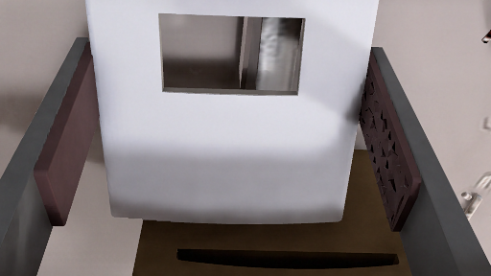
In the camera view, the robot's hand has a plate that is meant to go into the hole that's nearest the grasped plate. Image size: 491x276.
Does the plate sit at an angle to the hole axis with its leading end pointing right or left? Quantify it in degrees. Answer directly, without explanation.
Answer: Right, 2 deg
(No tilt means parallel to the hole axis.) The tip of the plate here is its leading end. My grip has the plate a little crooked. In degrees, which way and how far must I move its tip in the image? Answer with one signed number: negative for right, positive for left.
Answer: 2°
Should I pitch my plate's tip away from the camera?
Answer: Yes.
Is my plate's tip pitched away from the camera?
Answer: No.
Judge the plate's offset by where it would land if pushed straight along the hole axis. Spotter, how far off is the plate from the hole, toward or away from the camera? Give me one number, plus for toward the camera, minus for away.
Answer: -1.9 mm
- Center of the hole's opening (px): (288, 259)
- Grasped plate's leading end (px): (227, 219)
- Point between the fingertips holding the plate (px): (230, 71)
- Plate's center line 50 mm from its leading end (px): (230, 85)
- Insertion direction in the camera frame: [-0.05, 0.77, 0.64]
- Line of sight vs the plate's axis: 52 deg
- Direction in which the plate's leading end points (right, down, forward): [-0.04, 0.87, 0.48]
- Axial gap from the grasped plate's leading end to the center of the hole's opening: 0.0162 m
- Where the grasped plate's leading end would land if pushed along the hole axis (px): (226, 248)
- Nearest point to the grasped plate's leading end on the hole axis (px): (293, 230)
